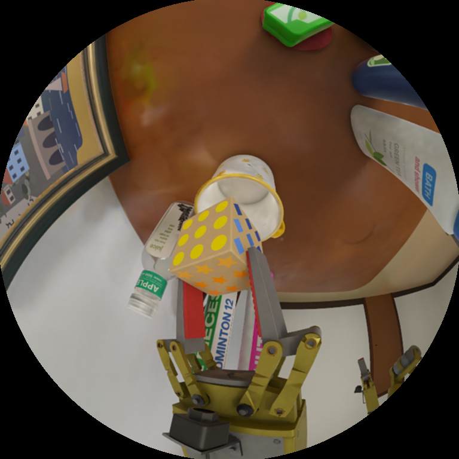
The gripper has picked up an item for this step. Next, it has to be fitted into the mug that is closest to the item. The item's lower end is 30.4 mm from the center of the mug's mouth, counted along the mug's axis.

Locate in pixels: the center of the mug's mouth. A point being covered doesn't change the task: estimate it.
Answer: (237,215)

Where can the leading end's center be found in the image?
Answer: (222,228)

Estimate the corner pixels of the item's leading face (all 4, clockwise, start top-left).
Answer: (182,221), (231,194), (260,234), (216,251)

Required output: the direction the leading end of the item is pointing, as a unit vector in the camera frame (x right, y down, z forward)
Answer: [0.02, -0.71, 0.70]

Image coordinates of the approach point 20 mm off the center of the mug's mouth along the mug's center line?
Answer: (235,227)

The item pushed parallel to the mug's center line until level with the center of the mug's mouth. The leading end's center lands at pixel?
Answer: (227,209)

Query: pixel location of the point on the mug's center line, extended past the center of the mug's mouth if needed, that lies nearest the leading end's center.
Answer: (233,234)

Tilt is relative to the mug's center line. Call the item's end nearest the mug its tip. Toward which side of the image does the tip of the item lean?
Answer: Left

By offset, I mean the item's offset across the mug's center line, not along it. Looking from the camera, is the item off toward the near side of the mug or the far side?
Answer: Near side

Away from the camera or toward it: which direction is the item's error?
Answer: Toward the camera.
